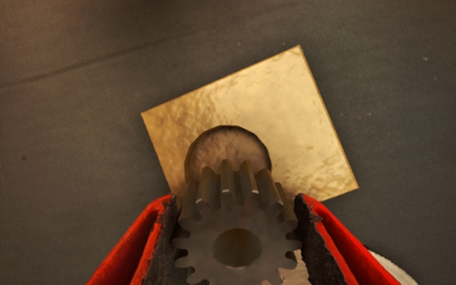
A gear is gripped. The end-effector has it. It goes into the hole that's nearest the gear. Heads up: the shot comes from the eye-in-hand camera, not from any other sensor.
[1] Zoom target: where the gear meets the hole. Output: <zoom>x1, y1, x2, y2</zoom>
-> <zoom>110, 15, 380, 285</zoom>
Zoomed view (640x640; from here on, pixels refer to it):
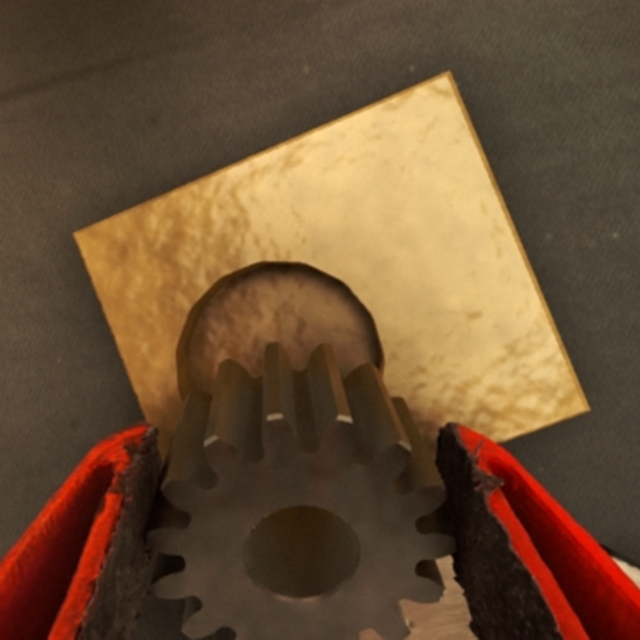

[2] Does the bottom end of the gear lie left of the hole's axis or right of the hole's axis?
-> Right

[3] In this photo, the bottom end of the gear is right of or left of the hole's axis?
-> Right

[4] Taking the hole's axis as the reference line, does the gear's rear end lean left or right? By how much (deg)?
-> Right, 7°

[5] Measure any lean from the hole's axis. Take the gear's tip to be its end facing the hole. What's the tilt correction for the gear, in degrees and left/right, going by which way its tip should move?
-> 7° right

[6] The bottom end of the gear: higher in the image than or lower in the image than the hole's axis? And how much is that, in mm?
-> Lower, 12.9 mm

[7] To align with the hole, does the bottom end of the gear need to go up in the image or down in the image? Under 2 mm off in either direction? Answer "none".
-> Up

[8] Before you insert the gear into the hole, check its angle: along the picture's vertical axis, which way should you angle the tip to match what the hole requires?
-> Down
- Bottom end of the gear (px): (293, 452)
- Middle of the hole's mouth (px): (278, 365)
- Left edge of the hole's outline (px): (175, 364)
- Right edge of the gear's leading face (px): (415, 448)
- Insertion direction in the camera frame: [0.11, -0.01, 0.99]
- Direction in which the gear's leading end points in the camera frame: [-0.02, -0.30, 0.95]

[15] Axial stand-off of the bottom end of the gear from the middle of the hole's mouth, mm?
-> Hard to tell from nearly end-on: about 10 to 23 mm. A look from the side would help.
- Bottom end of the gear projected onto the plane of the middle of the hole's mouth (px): (302, 427)
